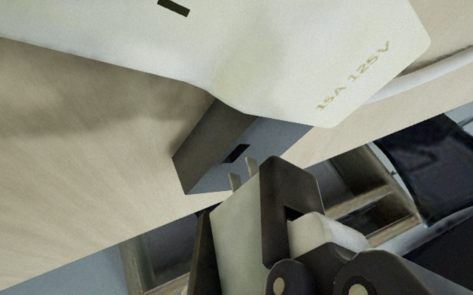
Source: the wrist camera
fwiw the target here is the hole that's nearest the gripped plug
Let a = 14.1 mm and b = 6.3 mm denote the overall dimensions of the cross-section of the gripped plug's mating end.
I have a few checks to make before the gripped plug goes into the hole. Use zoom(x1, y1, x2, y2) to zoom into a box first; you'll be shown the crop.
zoom(210, 135, 370, 295)
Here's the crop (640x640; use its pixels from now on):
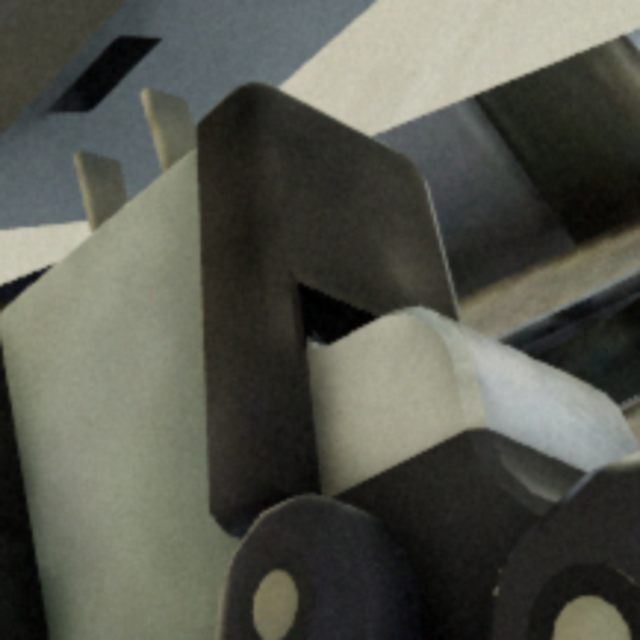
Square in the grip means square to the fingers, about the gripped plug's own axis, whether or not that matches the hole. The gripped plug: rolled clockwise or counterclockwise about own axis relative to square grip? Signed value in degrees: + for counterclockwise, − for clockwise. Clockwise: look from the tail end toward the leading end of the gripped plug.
-1
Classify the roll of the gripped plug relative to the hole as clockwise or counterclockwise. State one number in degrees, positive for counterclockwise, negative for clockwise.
-1
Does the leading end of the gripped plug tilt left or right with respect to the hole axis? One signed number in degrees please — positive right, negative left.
10
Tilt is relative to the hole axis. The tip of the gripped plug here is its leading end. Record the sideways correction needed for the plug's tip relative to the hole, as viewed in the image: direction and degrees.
Left, 10°
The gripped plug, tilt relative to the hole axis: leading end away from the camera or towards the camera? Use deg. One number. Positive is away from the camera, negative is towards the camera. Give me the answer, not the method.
11
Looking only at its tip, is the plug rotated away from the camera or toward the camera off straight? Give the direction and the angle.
Away from the camera, 11°
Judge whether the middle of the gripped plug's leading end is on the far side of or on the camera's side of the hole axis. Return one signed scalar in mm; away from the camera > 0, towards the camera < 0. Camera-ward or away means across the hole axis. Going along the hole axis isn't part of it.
-1
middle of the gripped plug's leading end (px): (128, 126)
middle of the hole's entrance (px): (103, 76)
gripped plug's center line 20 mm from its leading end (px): (170, 285)
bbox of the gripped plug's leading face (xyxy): [71, 84, 188, 164]
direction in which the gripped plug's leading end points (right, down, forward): [-0.20, -0.76, 0.61]
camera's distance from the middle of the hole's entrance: 12.2 cm
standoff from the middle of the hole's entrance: 8 mm
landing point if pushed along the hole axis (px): (101, 73)
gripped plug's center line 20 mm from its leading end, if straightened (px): (207, 284)
